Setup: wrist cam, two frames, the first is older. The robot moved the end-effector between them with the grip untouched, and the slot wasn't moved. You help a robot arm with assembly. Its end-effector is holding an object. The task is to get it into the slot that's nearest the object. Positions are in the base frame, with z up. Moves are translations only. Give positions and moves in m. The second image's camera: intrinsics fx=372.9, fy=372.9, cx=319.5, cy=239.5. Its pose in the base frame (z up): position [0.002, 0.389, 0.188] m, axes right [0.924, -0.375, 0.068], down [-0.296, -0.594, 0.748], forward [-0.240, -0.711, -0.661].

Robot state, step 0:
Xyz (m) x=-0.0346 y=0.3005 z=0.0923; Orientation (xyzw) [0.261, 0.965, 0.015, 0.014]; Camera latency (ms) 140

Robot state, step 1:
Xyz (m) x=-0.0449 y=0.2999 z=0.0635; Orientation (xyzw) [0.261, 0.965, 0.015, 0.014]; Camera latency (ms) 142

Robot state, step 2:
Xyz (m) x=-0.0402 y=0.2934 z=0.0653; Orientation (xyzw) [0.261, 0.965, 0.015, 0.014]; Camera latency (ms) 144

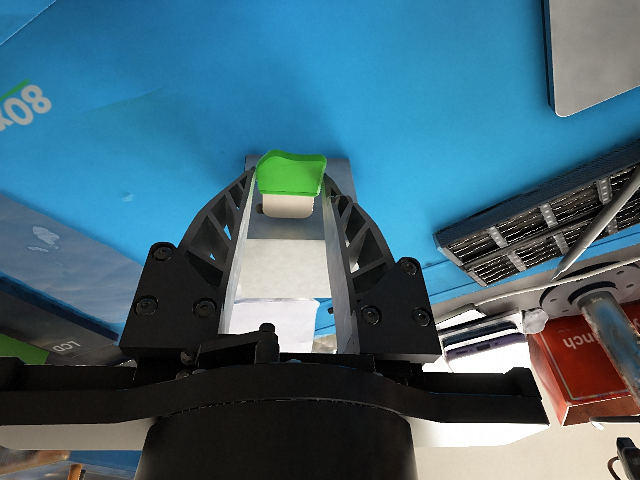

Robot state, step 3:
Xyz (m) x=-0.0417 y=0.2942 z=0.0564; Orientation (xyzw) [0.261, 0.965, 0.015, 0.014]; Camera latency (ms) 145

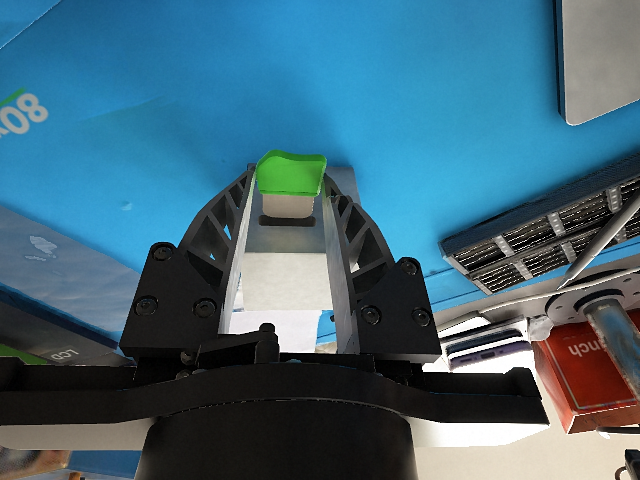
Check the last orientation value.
[0.261, 0.965, 0.015, 0.014]

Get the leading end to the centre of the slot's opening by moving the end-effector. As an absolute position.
x=-0.0434 y=0.2904 z=0.0546

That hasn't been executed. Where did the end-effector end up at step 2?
x=-0.0402 y=0.2934 z=0.0653

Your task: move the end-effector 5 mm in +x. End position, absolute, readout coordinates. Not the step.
x=-0.0367 y=0.2942 z=0.0564
